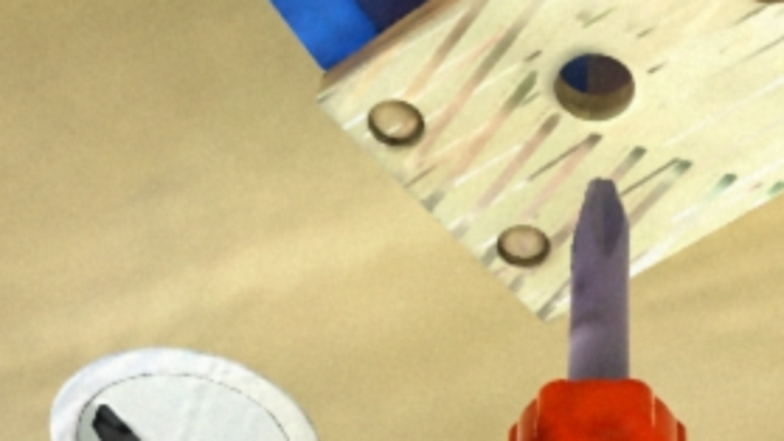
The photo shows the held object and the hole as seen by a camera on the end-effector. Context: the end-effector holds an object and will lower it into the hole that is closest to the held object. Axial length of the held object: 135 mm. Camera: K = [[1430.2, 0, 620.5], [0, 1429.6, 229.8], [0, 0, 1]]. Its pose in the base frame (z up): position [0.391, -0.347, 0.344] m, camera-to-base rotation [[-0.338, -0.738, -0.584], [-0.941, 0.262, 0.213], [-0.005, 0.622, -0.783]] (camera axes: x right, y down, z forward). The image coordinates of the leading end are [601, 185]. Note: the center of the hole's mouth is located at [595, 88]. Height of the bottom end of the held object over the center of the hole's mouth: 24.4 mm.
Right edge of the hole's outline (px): [635, 89]
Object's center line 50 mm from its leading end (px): [597, 403]
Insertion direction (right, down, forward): [0.00, -0.62, 0.78]
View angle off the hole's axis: 33 deg
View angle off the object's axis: 40 deg
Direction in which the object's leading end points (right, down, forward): [0.00, -0.67, 0.74]
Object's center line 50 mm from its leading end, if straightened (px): [596, 389]
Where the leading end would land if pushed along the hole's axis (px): [603, 107]

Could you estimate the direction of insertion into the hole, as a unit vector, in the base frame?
[0.00, 0.00, -1.00]

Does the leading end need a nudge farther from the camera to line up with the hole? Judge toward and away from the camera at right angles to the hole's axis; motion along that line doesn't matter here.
No

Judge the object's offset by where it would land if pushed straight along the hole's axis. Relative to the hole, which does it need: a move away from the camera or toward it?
toward

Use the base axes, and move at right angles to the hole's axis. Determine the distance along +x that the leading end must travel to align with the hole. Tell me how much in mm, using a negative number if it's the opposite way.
4.5

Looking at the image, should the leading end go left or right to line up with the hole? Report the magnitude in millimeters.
Left, 1.7 mm

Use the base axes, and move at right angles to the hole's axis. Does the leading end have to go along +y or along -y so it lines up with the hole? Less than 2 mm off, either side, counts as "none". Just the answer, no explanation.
none

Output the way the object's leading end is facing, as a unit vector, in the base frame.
[0.06, -0.02, -1.00]

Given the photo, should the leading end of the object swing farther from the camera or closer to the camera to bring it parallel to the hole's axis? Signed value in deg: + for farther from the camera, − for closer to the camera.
3

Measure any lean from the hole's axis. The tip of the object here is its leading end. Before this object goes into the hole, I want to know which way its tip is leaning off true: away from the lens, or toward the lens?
Toward the lens
